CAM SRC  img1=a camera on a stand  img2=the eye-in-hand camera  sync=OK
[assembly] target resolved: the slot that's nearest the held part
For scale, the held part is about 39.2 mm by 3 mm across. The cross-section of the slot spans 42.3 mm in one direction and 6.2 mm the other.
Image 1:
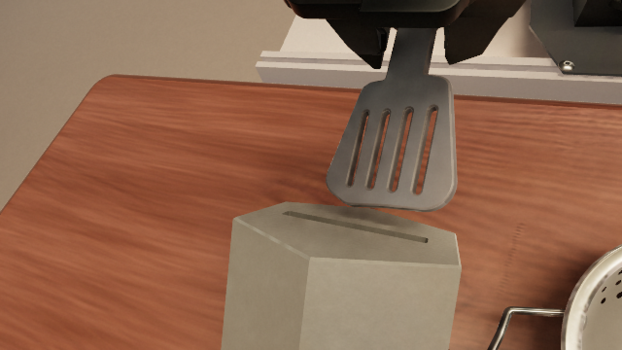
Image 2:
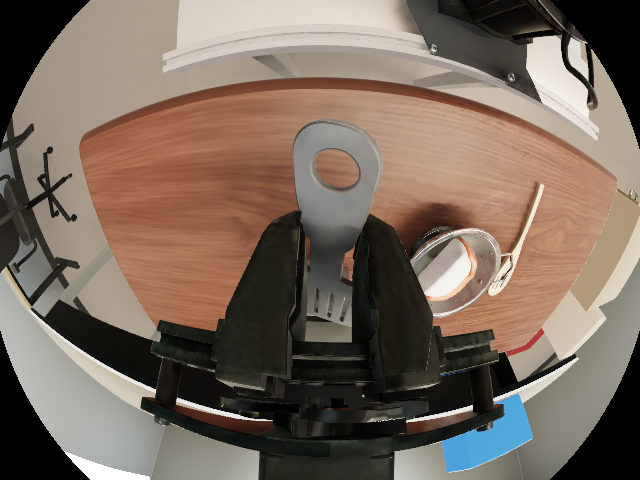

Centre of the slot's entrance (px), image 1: (351, 225)
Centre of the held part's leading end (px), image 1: (377, 210)
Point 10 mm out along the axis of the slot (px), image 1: (355, 191)
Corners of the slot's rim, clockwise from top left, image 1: (280, 213), (288, 210), (428, 238), (427, 243)
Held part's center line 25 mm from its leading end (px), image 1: (396, 126)
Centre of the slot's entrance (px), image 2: (310, 316)
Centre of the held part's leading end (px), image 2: (322, 316)
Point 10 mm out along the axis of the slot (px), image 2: (309, 314)
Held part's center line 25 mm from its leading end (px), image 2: (324, 293)
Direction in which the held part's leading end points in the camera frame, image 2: [-0.03, 0.69, 0.72]
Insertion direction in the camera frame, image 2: [0.01, 0.42, 0.91]
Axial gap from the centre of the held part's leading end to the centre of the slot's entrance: 5.9 mm
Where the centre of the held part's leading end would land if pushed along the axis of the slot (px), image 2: (322, 317)
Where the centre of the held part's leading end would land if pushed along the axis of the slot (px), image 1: (375, 230)

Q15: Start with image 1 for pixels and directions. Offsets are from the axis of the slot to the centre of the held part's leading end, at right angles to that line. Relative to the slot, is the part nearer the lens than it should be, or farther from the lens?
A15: Nearer

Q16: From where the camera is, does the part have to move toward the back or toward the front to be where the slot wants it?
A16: back

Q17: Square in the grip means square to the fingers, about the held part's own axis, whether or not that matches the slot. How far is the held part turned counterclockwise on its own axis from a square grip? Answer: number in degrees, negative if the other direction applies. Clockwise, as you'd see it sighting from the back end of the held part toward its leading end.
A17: -20

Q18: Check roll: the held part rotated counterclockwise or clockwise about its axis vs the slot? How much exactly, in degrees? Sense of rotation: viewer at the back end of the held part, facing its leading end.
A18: 20° clockwise

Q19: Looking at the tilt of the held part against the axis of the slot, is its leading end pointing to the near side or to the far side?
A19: Near side

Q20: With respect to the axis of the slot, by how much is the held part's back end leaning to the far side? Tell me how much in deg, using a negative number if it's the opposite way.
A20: 18

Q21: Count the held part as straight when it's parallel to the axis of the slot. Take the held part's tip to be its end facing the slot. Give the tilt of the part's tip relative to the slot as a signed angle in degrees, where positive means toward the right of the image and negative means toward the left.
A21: -5°

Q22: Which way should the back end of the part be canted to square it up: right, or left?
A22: It should be canted left.
